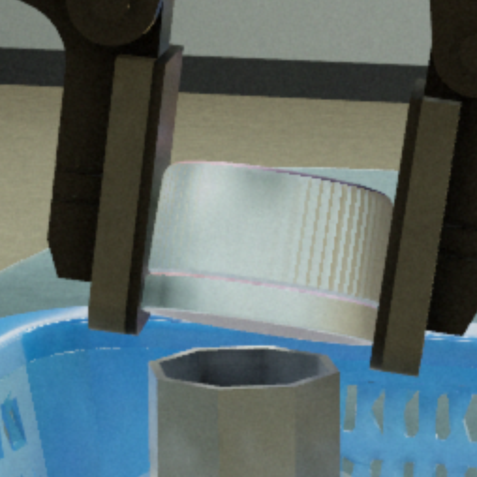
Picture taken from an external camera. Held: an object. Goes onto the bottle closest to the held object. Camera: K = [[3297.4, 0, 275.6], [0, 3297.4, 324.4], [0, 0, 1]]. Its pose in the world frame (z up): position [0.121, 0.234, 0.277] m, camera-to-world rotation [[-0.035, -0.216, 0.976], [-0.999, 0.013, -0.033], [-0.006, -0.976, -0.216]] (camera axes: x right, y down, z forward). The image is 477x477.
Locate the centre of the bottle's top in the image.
[243, 366]
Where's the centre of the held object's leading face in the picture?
[258, 327]
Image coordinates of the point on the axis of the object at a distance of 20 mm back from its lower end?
[280, 181]
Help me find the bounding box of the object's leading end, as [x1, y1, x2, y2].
[139, 307, 375, 346]
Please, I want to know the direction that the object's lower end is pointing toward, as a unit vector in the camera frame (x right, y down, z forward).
[-0.15, 0.99, -0.06]
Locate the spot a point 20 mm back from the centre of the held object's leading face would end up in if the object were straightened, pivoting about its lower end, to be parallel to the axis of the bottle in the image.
[257, 181]
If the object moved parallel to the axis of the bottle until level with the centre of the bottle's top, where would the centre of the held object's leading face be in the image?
[258, 376]
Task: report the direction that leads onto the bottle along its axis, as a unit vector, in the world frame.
[0.00, 0.00, -1.00]
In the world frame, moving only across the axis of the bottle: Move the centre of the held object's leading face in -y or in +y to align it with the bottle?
+y
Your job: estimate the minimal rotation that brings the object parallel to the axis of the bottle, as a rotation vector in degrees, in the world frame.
[-10, -15, 0]
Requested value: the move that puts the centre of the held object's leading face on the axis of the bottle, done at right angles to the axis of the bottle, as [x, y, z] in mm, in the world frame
[5.8, 1.9, 0.0]
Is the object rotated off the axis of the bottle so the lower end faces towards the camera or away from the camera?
towards
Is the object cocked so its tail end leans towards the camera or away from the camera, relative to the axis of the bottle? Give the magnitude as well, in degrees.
away, 16 degrees
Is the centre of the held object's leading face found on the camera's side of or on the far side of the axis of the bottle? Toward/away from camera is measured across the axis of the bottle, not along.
camera's side
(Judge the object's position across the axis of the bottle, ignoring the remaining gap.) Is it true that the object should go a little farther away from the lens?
Yes
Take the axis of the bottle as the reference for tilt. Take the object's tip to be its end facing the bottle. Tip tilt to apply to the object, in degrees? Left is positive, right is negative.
-9°
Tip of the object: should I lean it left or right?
Right.
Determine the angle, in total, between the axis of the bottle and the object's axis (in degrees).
18 degrees
